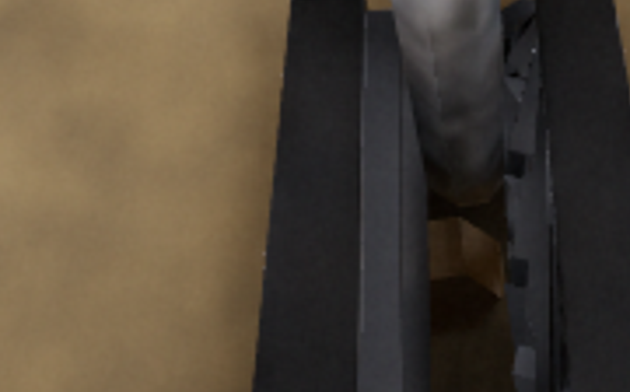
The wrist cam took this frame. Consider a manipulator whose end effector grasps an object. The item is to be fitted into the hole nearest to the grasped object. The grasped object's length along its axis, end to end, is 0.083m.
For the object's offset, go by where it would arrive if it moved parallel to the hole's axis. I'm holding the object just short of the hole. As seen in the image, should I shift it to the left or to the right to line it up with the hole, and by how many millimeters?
To the left, 3.6 mm
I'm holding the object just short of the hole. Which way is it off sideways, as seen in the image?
Right.
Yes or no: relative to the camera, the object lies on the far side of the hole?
Yes
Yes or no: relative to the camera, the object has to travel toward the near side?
Yes
